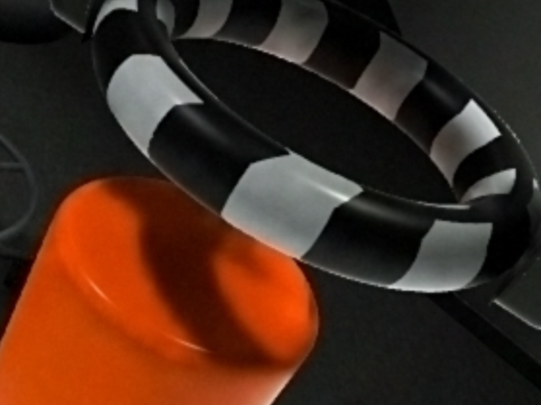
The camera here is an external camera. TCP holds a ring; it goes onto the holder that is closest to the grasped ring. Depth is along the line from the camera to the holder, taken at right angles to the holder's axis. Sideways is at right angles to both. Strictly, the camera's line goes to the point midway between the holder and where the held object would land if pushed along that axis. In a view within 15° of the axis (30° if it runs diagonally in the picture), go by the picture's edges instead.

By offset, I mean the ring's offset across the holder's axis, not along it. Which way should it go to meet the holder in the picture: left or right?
Left
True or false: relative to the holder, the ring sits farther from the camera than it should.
True
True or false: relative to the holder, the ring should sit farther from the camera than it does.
False
